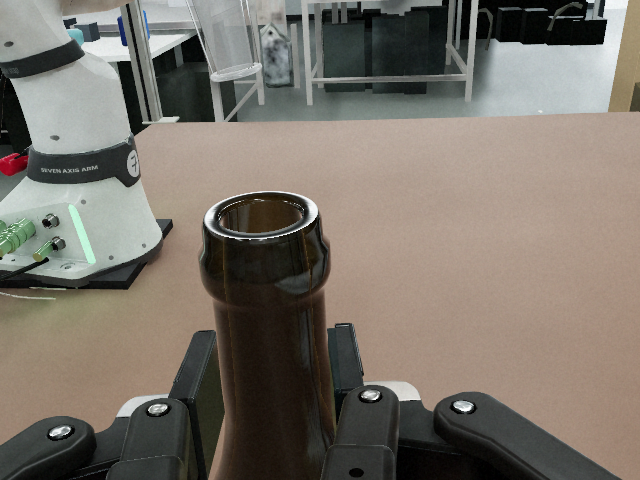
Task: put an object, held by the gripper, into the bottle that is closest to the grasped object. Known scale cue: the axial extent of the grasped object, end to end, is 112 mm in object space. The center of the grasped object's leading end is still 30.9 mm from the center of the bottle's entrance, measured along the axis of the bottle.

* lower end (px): (237, 75)
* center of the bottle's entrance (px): (261, 213)
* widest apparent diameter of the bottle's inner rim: 83 px
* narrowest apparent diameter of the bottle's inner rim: 34 px
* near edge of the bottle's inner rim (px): (263, 231)
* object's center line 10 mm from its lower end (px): (225, 31)
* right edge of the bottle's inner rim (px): (302, 209)
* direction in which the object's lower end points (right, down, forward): [0.21, 0.89, 0.42]
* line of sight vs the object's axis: 83°
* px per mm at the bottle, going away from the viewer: 1.7
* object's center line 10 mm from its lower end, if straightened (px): (232, 30)
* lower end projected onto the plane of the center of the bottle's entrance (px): (250, 198)

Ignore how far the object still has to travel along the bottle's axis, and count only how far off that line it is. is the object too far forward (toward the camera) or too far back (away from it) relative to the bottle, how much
too far back, 10.4 mm

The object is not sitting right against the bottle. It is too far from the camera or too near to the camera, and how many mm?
Too far from the camera, by 10.4 mm.

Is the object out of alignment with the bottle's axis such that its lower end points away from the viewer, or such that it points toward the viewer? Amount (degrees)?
4° toward

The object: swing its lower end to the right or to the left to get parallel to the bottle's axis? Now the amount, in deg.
9° left
